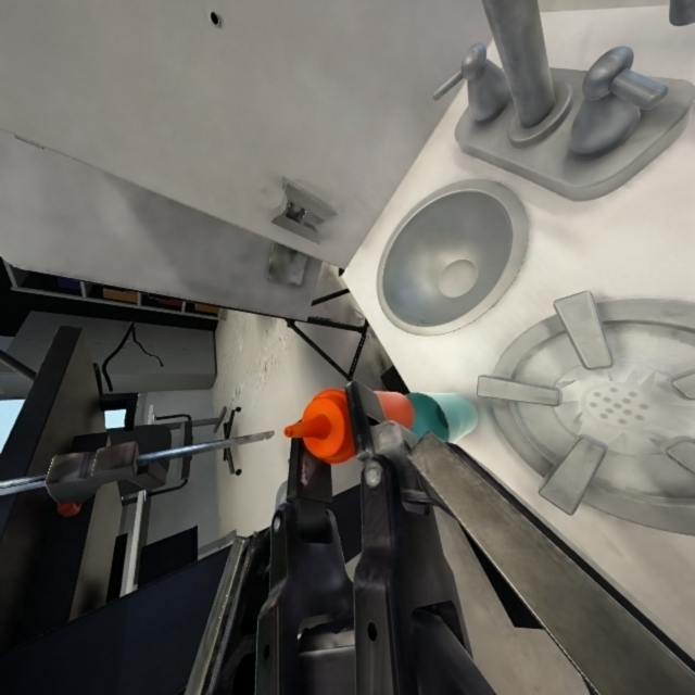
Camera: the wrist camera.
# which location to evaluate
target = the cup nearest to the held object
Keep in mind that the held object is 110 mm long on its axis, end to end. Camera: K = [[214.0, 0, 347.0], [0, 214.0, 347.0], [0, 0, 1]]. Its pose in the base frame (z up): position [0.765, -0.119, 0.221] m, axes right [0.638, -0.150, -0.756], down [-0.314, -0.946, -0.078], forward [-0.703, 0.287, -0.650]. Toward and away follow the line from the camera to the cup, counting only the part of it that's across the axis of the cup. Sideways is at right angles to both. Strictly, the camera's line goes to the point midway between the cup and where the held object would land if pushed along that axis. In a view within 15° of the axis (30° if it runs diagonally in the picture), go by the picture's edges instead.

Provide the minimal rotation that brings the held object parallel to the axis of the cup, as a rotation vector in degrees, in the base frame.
[1, -16, 0]
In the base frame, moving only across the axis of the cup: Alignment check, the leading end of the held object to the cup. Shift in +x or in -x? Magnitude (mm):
+x, 15.8 mm
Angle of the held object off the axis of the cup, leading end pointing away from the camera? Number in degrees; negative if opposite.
+16
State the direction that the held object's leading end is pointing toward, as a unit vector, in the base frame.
[-0.28, -0.02, -0.96]
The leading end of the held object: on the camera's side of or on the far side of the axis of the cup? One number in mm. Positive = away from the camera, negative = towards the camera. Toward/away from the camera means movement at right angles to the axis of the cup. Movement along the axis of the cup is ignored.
+14.6
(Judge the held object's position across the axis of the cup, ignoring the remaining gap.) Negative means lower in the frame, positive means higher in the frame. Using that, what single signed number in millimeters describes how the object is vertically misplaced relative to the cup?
+11.4 mm
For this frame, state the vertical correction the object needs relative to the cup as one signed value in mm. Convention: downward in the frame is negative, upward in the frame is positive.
-11.4 mm
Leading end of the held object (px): [394, 413]
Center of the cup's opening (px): [418, 423]
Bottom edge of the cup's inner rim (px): [428, 455]
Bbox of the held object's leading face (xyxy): [375, 392, 415, 435]
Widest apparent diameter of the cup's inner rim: 64 px
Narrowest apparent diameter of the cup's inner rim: 50 px
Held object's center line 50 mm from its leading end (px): [364, 418]
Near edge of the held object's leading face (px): [413, 408]
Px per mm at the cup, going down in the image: 1.4
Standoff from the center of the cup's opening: 7.0 mm
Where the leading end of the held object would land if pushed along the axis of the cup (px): [399, 412]
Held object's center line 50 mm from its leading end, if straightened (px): [347, 422]
